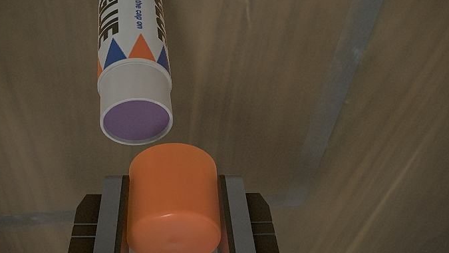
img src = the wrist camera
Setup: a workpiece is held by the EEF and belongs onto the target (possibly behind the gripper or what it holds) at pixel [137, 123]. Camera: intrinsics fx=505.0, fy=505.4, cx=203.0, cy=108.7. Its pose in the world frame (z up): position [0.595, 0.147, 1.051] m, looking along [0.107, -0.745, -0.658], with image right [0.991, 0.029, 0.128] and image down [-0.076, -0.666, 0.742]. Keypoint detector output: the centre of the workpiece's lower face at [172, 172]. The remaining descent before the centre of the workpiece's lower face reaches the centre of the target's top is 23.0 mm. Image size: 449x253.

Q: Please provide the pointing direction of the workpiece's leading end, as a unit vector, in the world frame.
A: [0.07, -0.08, -0.99]
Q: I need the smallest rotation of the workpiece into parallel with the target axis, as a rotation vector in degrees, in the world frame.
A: [5, 4, 0]
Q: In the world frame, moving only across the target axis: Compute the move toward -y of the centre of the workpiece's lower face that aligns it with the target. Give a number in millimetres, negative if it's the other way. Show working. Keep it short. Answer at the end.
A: Move to the right ≈ -10.4 mm, along [1.00, 0.01, 0.00]
Move further from the camera ≈ 2.2 mm, along [0.01, -1.00, 0.00]
y: -10.4 × 0.01 + 2.2 × -1.0 = -2.3 mm
Answer: +2.3
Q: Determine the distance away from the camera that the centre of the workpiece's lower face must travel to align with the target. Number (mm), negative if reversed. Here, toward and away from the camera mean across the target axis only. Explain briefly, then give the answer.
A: Leading end at [172, 172], target at [137, 123]
Gap along the axis ≈ 23.0 mm
Pushed straight on, it lands at [167, 116]
Its miss has a component of 4.1 px nearer to the camera
Scale that way ≈ 1.9 px/mm
Offset = 4.1 / 1.9 = 2.2 mm
Answer: +2.2
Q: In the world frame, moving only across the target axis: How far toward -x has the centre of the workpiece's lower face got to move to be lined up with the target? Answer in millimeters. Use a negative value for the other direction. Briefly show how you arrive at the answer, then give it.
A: Move to the right ≈ -10.4 mm, along [1.00, 0.01, 0.00]
Move further from the camera ≈ 2.2 mm, along [0.01, -1.00, 0.00]
x: -10.4 × 1.0 + 2.2 × 0.01 = -10.4 mm
Answer: +10.4
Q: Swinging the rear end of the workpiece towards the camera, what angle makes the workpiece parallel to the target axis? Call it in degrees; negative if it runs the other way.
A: -5
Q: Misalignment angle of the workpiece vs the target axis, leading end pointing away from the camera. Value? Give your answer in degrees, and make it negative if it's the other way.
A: +5
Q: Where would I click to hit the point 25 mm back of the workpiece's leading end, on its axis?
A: [174, 242]
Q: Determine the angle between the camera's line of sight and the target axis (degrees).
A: 50°
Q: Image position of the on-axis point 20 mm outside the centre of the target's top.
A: [139, 171]
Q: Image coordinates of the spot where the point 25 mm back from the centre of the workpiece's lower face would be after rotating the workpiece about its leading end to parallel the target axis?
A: [180, 245]
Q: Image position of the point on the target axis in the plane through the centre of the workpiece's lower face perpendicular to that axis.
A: [140, 179]
